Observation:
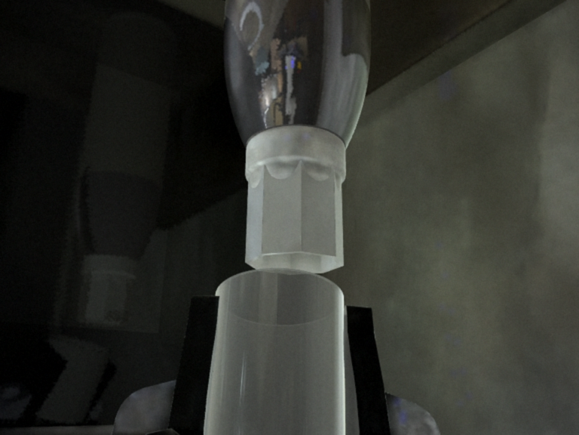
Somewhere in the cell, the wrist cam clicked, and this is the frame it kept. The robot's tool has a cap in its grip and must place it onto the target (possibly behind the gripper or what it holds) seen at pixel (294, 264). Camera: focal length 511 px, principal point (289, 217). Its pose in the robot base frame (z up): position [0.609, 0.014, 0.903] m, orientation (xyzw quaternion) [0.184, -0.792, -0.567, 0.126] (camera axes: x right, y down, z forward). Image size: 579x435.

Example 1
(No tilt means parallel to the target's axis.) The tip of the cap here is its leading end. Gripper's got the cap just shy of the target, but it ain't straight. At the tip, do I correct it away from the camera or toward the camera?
Toward

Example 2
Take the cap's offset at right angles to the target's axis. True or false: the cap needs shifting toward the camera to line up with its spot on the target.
False

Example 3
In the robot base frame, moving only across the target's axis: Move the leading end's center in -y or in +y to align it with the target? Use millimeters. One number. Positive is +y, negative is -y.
6.7

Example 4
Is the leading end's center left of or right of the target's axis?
Left

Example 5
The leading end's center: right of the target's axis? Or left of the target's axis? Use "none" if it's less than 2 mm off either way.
Left

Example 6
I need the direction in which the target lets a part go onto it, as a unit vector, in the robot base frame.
[0.00, 0.00, -1.00]

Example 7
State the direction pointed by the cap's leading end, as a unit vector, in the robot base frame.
[-0.13, 0.25, -0.96]

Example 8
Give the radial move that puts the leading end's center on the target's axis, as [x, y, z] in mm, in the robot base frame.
[-7.9, 6.7, 0.0]

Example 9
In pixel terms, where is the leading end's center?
(279, 300)

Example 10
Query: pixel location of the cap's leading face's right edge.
(343, 301)

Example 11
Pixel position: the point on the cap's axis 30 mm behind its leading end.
(275, 411)

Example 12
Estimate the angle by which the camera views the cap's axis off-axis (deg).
64°

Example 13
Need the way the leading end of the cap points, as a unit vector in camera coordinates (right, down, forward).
[0.02, -0.81, 0.58]

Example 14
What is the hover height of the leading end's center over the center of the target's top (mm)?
12.7 mm

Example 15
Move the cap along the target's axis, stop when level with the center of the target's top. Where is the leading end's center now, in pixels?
(280, 256)
